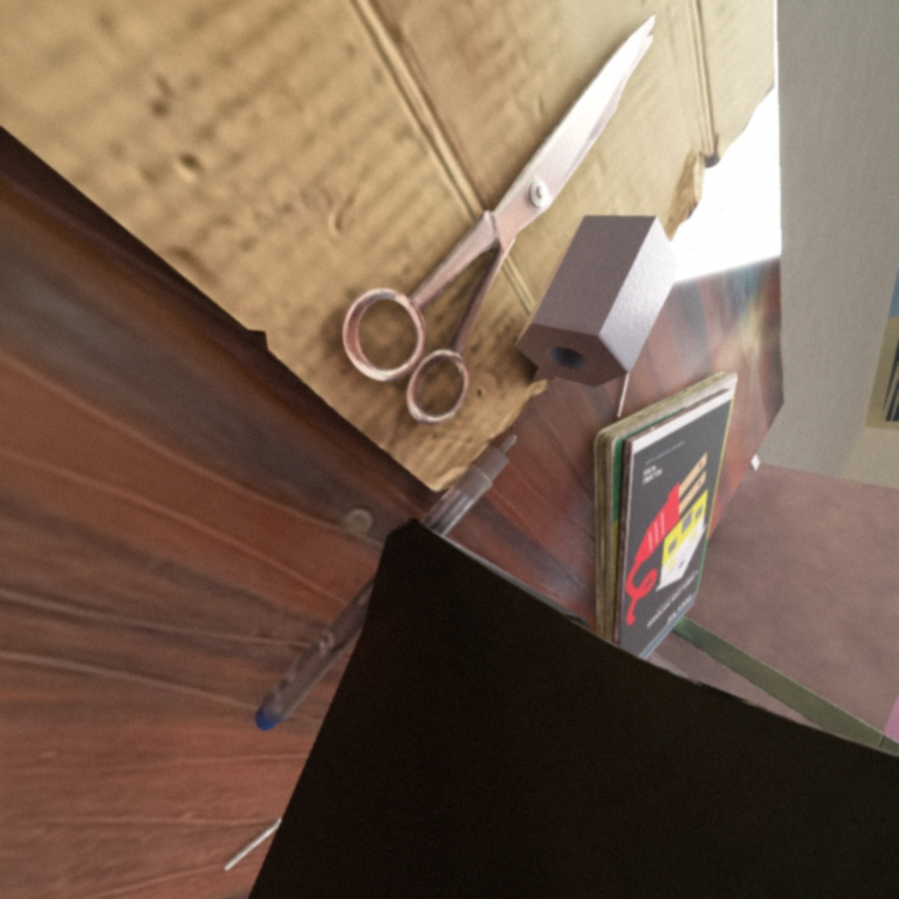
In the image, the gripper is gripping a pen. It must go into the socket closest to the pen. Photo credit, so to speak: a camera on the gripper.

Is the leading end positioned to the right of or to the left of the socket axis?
Left
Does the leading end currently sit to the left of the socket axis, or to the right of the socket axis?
Left
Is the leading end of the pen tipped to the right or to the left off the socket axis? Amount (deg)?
15° right
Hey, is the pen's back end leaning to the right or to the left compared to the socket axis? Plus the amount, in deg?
15° left
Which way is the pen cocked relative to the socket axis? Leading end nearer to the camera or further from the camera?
Further
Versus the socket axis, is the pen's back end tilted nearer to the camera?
Yes
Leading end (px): [514, 435]
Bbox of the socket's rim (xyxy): [547, 346, 587, 369]
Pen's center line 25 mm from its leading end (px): [464, 493]
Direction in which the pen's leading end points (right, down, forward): [0.67, -0.74, 0.07]
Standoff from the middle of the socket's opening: 30 mm
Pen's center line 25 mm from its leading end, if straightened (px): [481, 504]
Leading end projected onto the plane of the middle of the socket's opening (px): [555, 353]
